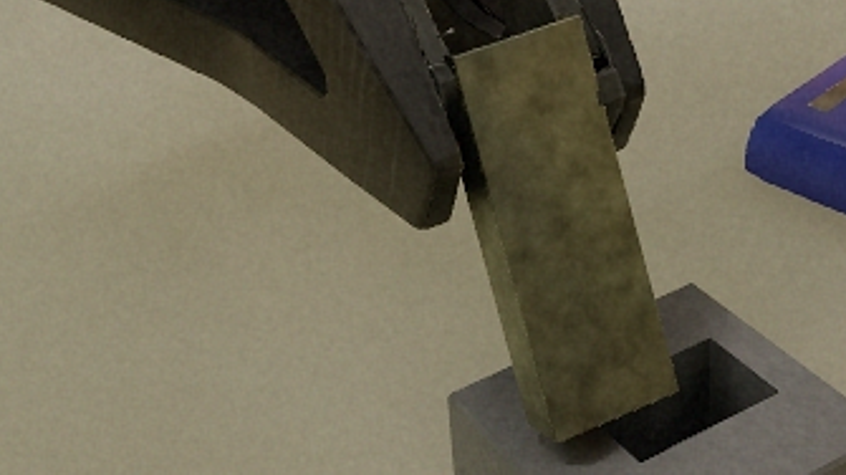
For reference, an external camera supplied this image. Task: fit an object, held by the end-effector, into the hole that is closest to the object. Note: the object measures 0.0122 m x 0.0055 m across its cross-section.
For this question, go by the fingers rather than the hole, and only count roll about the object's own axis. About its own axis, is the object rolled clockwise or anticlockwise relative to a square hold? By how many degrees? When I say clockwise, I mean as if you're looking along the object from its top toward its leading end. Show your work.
Across its leading end, its midline runs from (542, 433) to (663, 382)
Square in the fingers, that would run from (543, 434) to (662, 382)
So it's rolled about 1° clockwise
Answer: Clockwise, 1°
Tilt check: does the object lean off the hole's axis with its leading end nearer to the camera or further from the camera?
Nearer
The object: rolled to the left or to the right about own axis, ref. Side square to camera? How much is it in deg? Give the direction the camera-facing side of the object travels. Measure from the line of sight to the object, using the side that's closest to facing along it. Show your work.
Across its leading end, its midline runs from (542, 433) to (663, 382)
Square to the camera, that would run from (534, 422) to (673, 392)
So it's rolled about 24° to the right
Answer: Right, 24°
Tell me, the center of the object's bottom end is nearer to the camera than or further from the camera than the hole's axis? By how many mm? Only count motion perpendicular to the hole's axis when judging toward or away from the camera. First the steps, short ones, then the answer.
Leading end at (603, 407), hole at (676, 397)
Gap along the axis ≈ 3.2 mm
Pushed straight in, it lands at (604, 436)
Its miss has a component of 43.0 px nearer to the camera
Scale that way ≈ 7.88 px/mm
Offset = 43.0 / 7.88 = 5.5 mm
Answer: Nearer, 5.5 mm
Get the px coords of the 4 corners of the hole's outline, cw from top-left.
(574, 402), (710, 337), (780, 392), (640, 463)
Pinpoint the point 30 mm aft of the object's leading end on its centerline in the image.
(515, 78)
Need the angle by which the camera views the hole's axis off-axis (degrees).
49°
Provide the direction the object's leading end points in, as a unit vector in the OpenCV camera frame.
[0.27, 0.96, 0.07]
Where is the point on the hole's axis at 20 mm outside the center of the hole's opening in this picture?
(675, 211)
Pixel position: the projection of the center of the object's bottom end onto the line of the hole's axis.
(676, 369)
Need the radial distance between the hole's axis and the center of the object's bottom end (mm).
8.3 mm
